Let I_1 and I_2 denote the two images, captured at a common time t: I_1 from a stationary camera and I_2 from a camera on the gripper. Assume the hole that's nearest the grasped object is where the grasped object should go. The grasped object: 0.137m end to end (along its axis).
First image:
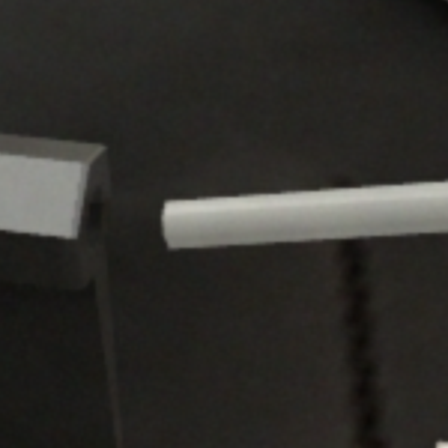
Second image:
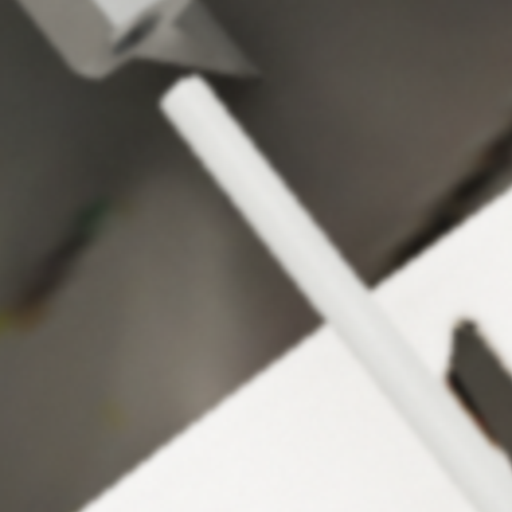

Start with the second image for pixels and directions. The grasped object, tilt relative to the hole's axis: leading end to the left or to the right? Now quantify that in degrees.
right, 1.0°
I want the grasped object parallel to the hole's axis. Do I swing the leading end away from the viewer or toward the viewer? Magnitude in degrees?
toward, 13.7°
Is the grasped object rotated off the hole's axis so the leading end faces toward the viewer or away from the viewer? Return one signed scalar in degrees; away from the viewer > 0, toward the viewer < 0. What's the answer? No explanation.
13.7
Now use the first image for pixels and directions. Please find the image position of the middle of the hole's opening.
[94, 217]
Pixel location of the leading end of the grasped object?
[170, 225]
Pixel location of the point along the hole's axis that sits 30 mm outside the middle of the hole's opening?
[425, 256]
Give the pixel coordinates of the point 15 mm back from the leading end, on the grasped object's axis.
[332, 214]
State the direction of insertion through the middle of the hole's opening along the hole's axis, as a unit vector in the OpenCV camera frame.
[-0.96, -0.10, 0.25]
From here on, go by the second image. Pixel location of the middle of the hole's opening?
[136, 34]
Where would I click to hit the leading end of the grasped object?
[181, 93]
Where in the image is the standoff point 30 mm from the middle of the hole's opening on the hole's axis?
[338, 283]
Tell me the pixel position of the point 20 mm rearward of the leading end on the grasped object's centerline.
[306, 254]
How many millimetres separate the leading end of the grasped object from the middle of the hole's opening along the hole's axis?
7.1 mm
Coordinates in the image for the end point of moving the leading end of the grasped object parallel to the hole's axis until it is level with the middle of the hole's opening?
[134, 35]
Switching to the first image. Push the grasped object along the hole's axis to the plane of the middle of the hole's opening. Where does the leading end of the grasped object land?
[94, 216]
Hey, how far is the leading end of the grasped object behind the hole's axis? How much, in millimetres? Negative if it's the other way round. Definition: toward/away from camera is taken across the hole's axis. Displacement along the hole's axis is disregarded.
-0.3
